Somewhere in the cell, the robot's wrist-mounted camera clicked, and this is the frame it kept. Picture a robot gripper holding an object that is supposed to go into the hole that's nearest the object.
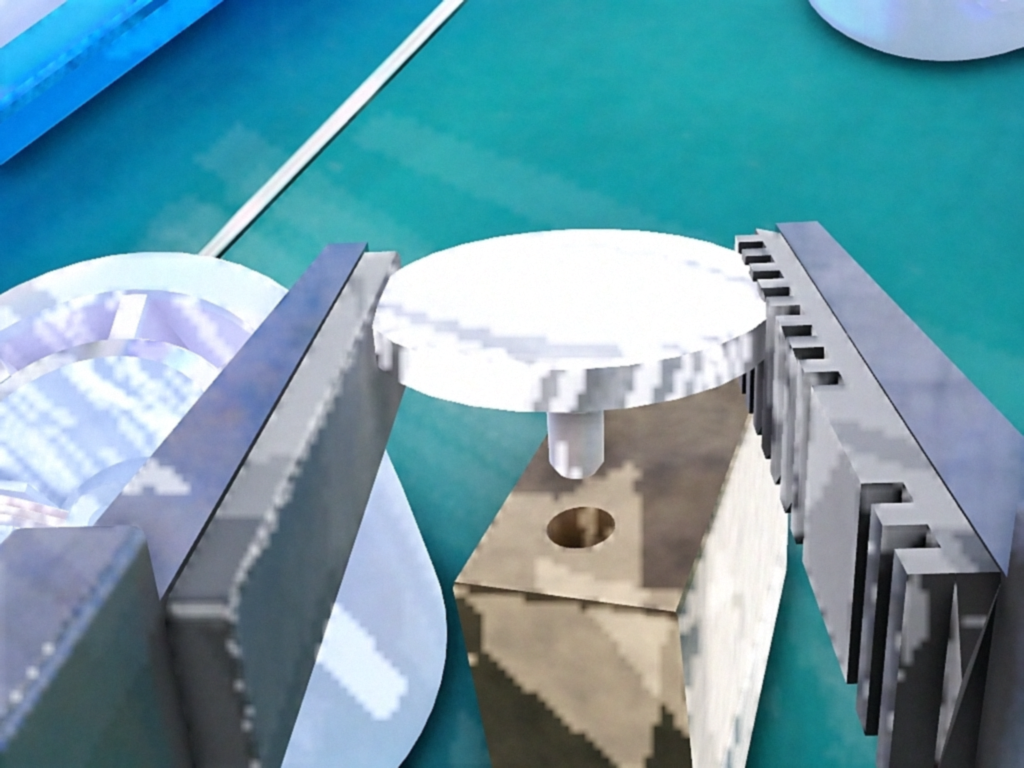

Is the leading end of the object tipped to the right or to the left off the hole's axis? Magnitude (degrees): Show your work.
Leading end at x=577, y=469
10 mm back along its center line: x=573, y=361
If it were straight, that would be at x=562, y=366
The difference has a component of 11.4 px to the right
At about 12.38 px/mm, that's 11.4 / 12.38 = 0.9 mm
Its back end leans asin(0.9 / 10) = 5° that way, so its leading end points to the left
=> left, 5°
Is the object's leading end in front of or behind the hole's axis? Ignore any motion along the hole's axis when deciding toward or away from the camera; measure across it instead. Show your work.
Leading end at x=577, y=469, hole at x=580, y=527
Gap along the axis ≈ 4.6 mm
Pushed straight in, it lands at x=583, y=513
Its miss has a component of 12.6 px away from the viewer
Scale that way ≈ 6.85 px/mm
Offset = 12.6 / 6.85 = 1.8 mm
=> behind
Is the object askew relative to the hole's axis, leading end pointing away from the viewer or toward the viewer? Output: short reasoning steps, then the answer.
If it were straight, the object would be seen about 57° from end-on
It's seen about 62° from end-on
Its back end leans 62 - 57 = 5° away from the viewer, so its leading end points toward the viewer
=> toward
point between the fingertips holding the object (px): x=572, y=303
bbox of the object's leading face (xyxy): [550, 457, 604, 483]
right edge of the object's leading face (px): x=604, y=468
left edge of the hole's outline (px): x=546, y=531
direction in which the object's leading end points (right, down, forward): [0.06, 0.91, 0.40]
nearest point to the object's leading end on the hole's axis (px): x=574, y=482
